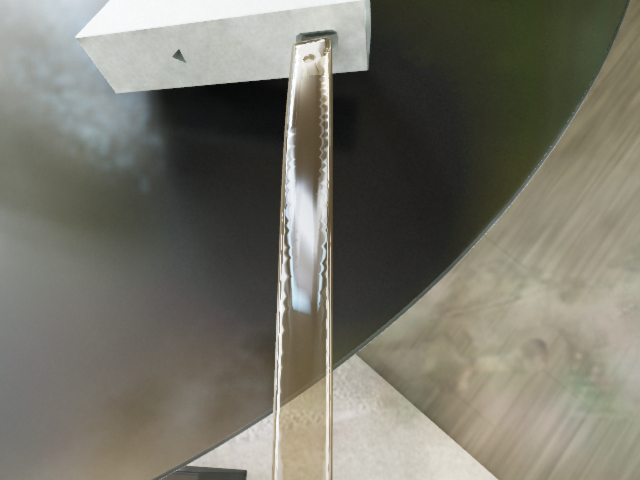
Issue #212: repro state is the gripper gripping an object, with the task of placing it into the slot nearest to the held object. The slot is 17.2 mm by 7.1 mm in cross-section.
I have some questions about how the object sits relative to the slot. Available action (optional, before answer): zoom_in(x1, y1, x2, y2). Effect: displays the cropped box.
zoom_in(240, 0, 380, 140)
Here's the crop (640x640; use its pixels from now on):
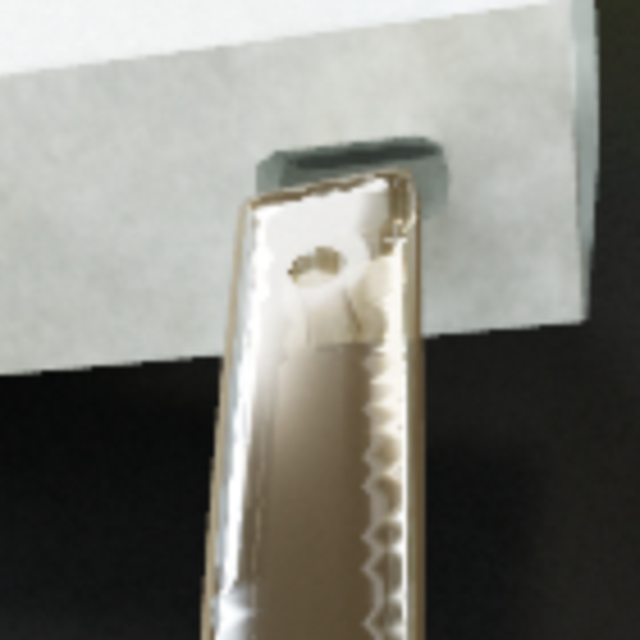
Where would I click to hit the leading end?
[329, 202]
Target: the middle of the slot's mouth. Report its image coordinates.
[352, 186]
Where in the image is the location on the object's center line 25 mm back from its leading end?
[323, 395]
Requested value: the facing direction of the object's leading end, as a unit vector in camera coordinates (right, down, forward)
[0.01, -0.88, 0.47]
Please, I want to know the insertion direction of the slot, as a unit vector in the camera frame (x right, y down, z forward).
[0.11, -0.84, 0.53]
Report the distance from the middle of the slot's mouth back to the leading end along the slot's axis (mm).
1.9
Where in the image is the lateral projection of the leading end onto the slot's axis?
[349, 197]
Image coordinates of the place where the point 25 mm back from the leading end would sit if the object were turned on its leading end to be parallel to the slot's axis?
[288, 373]
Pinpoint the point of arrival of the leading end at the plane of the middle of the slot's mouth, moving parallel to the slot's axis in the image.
[332, 190]
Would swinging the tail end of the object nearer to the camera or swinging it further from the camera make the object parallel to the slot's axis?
Nearer
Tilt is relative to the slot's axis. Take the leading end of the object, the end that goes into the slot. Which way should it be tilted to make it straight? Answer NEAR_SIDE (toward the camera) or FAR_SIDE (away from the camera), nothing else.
FAR_SIDE
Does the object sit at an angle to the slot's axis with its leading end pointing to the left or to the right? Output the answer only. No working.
Left
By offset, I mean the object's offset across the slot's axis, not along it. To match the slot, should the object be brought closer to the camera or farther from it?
Closer
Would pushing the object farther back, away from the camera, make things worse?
Yes
